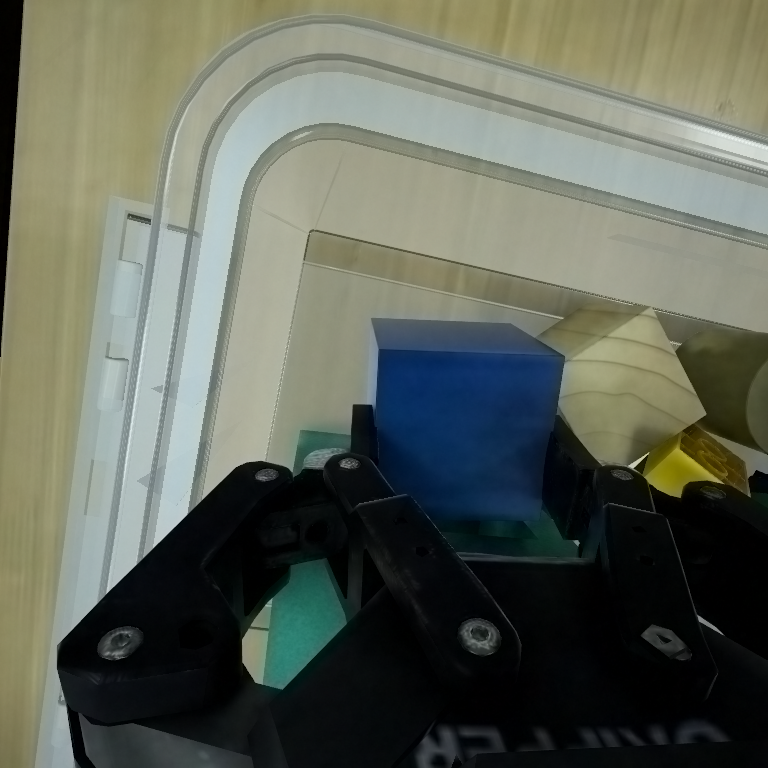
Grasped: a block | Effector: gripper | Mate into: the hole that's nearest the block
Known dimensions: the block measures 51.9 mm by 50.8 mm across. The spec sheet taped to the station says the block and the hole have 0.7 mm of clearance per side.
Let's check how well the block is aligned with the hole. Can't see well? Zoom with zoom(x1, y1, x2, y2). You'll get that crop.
zoom(270, 230, 640, 600)
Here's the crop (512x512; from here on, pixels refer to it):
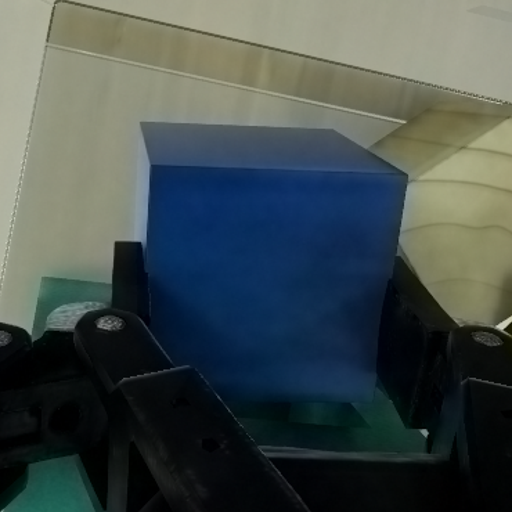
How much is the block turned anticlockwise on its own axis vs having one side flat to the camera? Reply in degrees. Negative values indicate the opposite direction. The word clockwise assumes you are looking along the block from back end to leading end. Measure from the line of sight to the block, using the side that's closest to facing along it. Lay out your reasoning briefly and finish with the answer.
Across its leading end, its midline runs from (134, 346) to (338, 349)
Square to the camera, that would run from (135, 336) to (343, 360)
So it's rolled about 12° anticlockwise
=> 12
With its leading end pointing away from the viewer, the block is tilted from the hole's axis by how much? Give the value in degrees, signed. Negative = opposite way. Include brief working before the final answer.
If it were straight, the block would be seen about 71° from end-on
It's seen about 63° from end-on
Its back end leans 71 - 63 = 8° toward the viewer, so its leading end points away from the viewer
=> 8
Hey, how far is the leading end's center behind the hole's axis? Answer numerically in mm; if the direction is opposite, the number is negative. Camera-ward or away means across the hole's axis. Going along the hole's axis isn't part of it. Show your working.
Leading end at (237, 348), hole at (231, 371)
Gap along the axis ≈ 6.6 mm
Pushed straight in, it lands at (233, 372)
Its miss has a component of 0.4 px toward the viewer
Scale that way ≈ 1.43 px/mm
Offset = 0.4 / 1.43 = 0.3 mm
=> -0.3
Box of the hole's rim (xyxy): [121, 327, 372, 428]
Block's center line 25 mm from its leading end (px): (246, 254)
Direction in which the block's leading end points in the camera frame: [-0.05, 0.96, 0.29]
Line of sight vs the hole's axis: 69°
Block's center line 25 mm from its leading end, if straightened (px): (253, 251)
